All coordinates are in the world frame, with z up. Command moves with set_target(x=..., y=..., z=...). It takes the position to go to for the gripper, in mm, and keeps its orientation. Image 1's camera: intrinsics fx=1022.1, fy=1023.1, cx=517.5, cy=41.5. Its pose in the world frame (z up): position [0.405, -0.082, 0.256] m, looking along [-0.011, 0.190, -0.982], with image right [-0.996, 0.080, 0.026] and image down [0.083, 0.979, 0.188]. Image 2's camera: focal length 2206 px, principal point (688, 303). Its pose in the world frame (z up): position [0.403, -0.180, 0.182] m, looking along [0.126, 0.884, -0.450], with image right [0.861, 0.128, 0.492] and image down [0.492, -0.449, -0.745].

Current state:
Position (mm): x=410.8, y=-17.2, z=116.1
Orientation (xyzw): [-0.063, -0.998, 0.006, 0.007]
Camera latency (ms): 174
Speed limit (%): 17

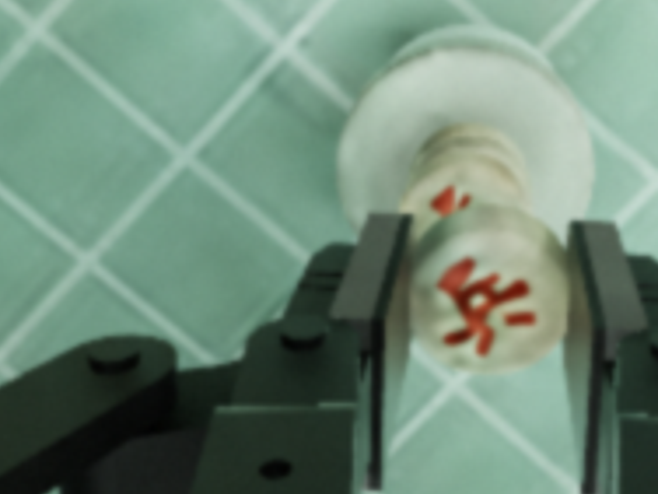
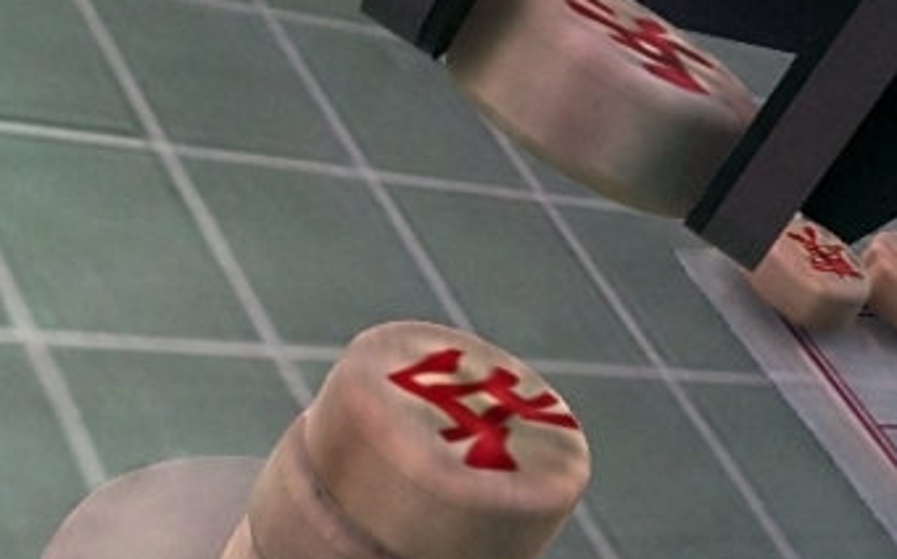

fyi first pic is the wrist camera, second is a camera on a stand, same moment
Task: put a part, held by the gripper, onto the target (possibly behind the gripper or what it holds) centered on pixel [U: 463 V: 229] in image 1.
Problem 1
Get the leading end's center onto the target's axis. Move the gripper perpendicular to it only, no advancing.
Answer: set_target(x=416.0, y=-12.8, z=116.1)
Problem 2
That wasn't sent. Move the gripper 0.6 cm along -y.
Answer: set_target(x=410.8, y=-23.2, z=116.1)
